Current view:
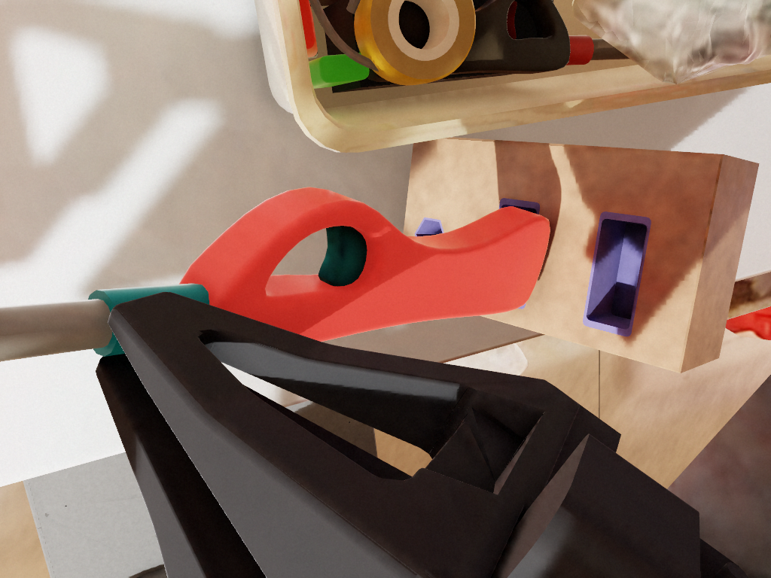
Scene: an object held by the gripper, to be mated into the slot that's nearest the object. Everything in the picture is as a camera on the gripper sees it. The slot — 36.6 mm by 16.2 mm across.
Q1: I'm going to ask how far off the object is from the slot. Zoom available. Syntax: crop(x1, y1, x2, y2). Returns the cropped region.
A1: crop(210, 0, 660, 450)
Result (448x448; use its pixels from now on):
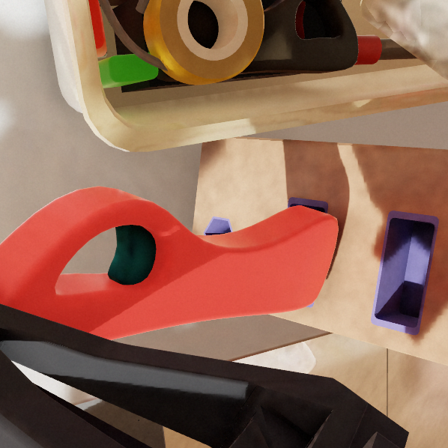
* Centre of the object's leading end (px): [315, 255]
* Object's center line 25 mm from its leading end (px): [281, 258]
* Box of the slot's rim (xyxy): [277, 203, 325, 301]
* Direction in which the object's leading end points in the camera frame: [0.63, -0.07, 0.77]
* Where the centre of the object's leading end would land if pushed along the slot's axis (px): [324, 255]
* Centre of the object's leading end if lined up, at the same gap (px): [291, 252]
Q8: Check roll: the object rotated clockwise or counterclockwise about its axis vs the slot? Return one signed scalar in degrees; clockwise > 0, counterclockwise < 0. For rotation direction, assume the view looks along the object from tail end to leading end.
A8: 8.5
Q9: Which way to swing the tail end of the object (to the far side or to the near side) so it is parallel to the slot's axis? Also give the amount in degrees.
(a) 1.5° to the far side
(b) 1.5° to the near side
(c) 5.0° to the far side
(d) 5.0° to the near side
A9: c
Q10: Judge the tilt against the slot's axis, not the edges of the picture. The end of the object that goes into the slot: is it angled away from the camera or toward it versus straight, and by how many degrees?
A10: Away from the camera, 5.0°
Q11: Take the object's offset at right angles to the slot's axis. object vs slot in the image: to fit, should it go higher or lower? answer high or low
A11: high
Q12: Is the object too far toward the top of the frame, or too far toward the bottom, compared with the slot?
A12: Too far toward the bottom
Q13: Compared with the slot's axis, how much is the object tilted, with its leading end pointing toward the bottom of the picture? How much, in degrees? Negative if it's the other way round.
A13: -0.6
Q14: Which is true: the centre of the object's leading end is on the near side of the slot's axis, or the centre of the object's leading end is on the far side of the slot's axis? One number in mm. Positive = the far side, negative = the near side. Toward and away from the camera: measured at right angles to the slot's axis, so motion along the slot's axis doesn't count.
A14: -10.4
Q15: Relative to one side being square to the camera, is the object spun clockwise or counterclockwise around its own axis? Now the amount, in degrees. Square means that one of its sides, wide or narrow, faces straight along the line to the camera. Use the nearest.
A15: Clockwise, 21.8°
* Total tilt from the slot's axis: 5.1°
